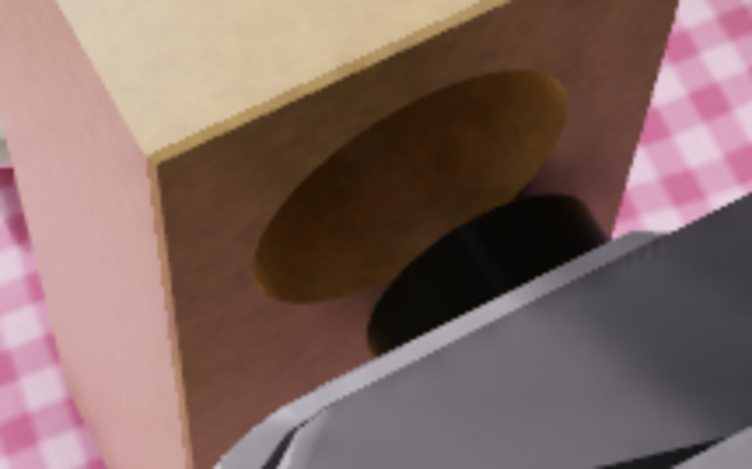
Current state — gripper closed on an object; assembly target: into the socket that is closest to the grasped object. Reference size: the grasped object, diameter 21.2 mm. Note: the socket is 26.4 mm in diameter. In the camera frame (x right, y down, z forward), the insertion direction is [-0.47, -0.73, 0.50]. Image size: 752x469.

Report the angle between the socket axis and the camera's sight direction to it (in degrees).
67
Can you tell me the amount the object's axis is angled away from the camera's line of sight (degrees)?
65
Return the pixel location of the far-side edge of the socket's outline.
[450, 247]
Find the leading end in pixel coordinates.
[481, 283]
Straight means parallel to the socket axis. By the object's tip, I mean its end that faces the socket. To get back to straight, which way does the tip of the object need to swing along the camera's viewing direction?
Toward the camera
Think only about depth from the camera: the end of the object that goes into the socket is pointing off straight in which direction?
Away from the camera
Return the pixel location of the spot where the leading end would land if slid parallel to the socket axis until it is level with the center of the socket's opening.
[468, 264]
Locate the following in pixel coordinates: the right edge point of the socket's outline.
[565, 92]
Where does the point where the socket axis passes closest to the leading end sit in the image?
[427, 213]
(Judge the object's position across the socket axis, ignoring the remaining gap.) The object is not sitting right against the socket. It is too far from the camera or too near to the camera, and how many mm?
Too far from the camera, by 18.5 mm.
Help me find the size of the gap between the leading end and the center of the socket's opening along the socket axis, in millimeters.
2.0
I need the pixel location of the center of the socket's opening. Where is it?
[413, 191]
